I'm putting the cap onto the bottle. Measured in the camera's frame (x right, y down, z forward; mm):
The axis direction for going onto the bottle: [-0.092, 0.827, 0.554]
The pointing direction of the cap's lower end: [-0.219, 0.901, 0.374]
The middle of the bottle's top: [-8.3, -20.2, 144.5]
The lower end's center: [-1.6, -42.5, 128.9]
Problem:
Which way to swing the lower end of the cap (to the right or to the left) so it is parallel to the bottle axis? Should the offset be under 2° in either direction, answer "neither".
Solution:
Right
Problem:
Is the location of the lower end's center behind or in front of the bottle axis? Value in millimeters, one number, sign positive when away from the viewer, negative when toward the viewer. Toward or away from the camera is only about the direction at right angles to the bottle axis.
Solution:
-0.5
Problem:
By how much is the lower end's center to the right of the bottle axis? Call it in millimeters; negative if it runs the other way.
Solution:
4.2
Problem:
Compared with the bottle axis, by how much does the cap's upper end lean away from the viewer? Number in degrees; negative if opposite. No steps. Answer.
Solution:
11
